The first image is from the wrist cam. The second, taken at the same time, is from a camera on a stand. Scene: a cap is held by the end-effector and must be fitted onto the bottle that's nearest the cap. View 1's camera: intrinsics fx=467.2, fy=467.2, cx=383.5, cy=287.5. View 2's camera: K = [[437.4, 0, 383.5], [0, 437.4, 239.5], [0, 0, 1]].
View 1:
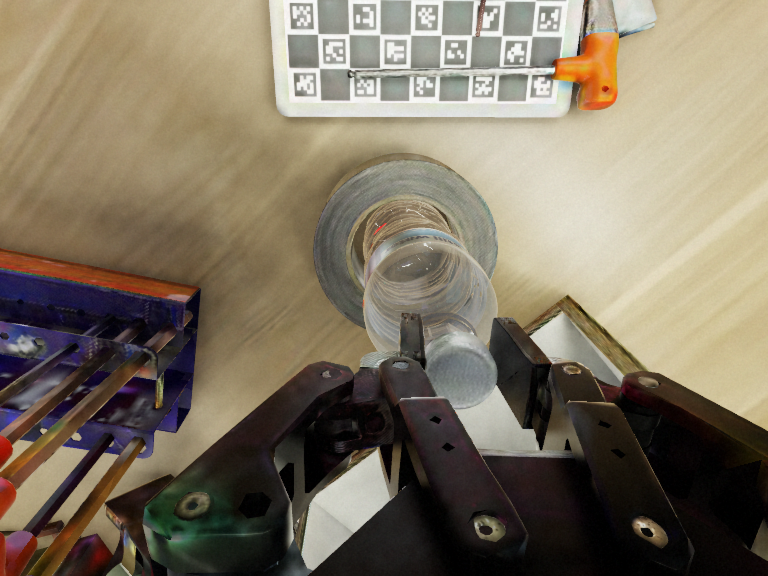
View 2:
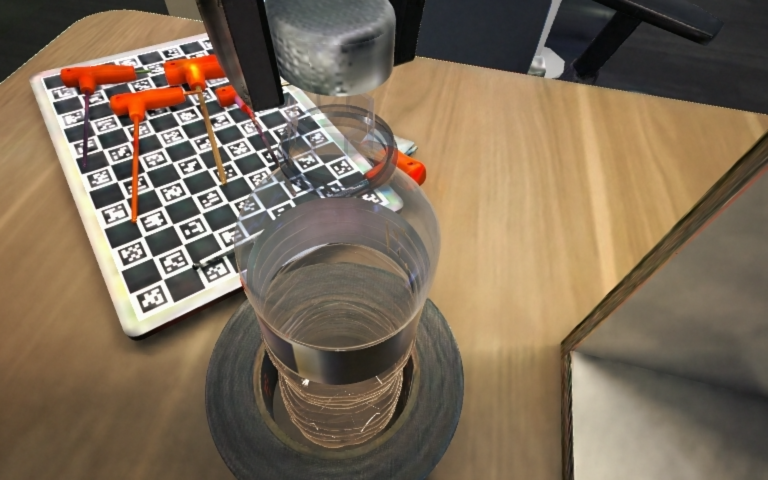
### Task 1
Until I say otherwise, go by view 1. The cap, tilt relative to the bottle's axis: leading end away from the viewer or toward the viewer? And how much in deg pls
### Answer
1 degree toward

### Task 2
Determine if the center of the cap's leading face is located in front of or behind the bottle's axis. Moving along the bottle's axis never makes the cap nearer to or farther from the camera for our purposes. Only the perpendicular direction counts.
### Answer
In front

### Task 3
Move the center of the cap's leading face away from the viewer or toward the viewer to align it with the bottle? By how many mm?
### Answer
2 mm away

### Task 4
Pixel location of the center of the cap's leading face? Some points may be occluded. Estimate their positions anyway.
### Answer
(455, 363)

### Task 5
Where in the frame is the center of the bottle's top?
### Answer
(444, 356)

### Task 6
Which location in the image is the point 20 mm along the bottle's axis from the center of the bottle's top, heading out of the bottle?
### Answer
(452, 384)

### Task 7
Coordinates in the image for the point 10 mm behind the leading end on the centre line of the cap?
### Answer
(460, 379)

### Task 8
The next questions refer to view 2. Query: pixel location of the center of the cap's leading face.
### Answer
(333, 58)

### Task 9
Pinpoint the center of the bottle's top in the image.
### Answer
(330, 108)

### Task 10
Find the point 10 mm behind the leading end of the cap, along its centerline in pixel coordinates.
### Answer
(332, 11)

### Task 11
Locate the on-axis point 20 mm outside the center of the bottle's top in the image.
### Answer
(327, 21)

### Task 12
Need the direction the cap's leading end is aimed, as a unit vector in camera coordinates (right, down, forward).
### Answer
[-0.09, 0.57, 0.81]

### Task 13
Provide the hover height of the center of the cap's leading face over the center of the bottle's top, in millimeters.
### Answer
10

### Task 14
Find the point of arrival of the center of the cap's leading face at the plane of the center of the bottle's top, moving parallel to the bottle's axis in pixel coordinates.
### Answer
(334, 98)

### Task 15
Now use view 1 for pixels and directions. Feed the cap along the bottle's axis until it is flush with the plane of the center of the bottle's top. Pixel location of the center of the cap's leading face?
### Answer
(451, 350)

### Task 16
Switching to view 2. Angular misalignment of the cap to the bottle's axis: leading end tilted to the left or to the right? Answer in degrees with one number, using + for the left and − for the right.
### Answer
1
